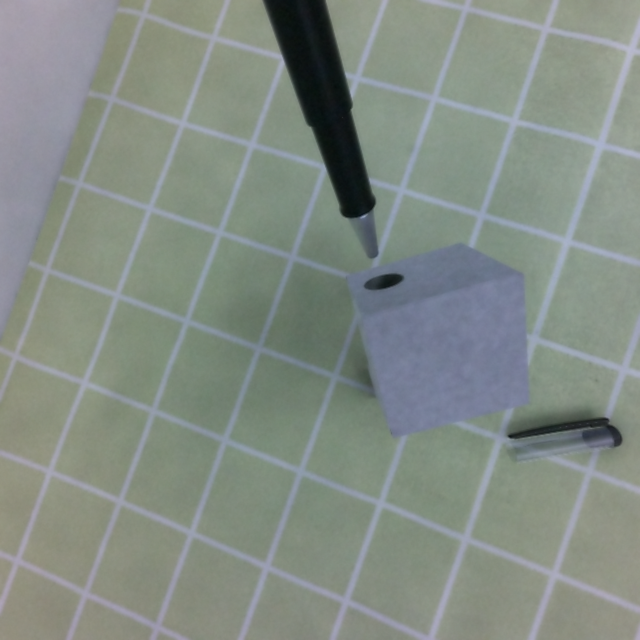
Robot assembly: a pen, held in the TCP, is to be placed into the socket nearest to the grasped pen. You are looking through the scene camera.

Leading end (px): (373, 255)
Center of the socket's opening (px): (383, 281)
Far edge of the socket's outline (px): (382, 275)
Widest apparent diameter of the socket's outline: 37 px
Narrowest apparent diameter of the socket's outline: 13 px
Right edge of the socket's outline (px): (402, 277)
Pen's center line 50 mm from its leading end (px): (302, 27)
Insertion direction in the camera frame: [0.27, 0.87, 0.40]
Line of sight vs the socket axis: 69.4°
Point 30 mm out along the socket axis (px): (359, 169)
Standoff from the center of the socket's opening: 8.8 mm
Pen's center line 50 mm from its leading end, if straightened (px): (321, 26)
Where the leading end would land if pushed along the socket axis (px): (379, 285)
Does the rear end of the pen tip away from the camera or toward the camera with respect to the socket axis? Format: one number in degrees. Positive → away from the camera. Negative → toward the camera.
-24.2
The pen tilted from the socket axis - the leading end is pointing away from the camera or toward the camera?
Away
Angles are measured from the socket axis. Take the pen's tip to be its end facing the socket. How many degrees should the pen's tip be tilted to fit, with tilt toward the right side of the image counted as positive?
-3.3°
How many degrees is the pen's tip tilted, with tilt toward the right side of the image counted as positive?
3.3°
